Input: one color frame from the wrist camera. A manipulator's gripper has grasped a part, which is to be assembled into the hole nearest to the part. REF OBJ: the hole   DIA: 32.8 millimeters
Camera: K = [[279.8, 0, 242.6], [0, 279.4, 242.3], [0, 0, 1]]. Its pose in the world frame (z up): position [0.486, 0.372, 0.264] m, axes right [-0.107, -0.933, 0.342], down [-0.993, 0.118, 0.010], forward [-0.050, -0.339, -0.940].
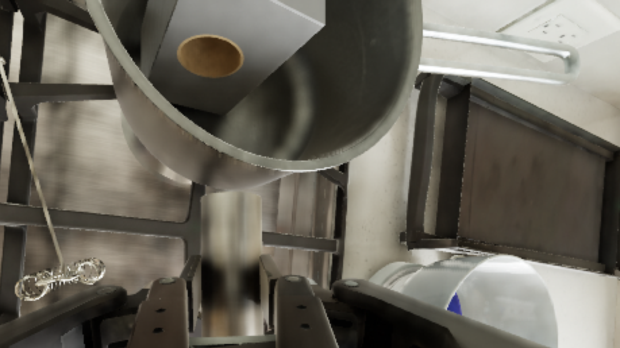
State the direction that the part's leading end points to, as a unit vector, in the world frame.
[0.99, -0.12, -0.06]
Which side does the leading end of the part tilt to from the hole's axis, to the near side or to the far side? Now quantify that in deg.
3° to the far side
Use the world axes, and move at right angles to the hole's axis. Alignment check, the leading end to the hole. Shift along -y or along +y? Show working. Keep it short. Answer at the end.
Move right ≈ -10.9 mm, along [-0.11, -0.96, 0.27]
Move to the far side ≈ 9.9 mm, along [-0.03, -0.26, -0.96]
y: -10.9 × -0.96 + 9.9 × -0.26 = 7.9 mm
=> +y
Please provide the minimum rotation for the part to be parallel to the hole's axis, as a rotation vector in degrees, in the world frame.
[0, -3, 0]
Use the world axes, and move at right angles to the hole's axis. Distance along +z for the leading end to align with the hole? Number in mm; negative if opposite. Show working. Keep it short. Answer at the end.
Move right ≈ -10.9 mm, along [-0.11, -0.96, 0.27]
Move to the far side ≈ 9.9 mm, along [-0.03, -0.26, -0.96]
z: -10.9 × 0.27 + 9.9 × -0.96 = -12.4 mm
=> -12.4
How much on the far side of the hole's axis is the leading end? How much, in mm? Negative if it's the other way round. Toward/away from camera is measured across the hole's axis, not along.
-9.9
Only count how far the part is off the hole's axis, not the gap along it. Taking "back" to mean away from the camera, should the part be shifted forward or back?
back
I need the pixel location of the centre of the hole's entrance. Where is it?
(210, 58)
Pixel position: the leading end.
(231, 198)
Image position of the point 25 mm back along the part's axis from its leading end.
(231, 246)
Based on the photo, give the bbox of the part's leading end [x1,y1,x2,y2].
[200, 191, 261, 204]
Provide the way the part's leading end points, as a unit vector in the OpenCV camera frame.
[-0.01, -1.00, 0.04]
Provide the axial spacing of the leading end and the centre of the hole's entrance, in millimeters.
77.5
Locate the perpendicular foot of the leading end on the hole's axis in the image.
(210, 200)
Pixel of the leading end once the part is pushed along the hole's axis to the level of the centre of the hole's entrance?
(231, 47)
